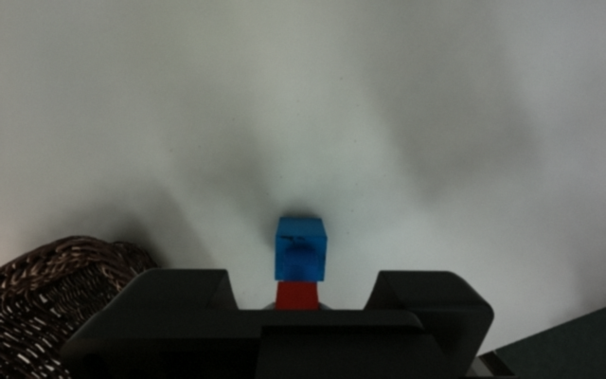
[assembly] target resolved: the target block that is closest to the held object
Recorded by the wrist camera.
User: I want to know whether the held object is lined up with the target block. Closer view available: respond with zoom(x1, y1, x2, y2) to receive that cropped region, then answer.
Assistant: zoom(250, 260, 350, 360)
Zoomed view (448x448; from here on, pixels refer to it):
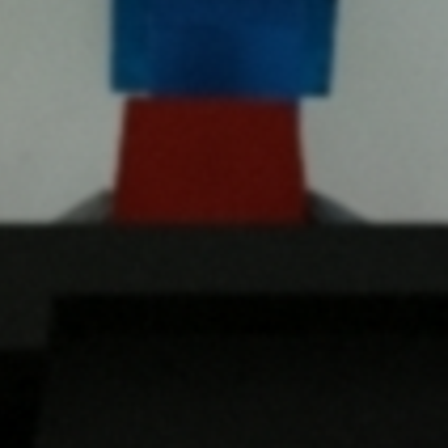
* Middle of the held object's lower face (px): x=206, y=166
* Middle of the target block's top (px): x=225, y=95
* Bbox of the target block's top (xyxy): [147, 25, 306, 163]
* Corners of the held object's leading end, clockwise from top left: x=125, y=93, x=296, y=98, x=283, y=234, x=120, y=230
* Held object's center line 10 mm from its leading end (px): x=206, y=215
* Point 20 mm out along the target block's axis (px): x=226, y=174
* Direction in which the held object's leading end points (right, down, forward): [-0.03, -0.29, 0.96]
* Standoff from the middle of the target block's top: 18.4 mm
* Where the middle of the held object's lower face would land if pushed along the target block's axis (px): x=207, y=94
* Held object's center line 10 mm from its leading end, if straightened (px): x=205, y=212

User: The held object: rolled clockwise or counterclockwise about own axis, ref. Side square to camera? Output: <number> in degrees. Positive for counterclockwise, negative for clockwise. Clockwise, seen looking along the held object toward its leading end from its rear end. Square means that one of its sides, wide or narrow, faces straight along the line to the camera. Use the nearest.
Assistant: -3

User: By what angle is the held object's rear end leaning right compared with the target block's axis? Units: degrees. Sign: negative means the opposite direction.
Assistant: 1

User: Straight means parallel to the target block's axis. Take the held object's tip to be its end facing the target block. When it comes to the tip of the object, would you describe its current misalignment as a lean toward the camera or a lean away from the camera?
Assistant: Toward

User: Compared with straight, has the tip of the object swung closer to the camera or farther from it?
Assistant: closer
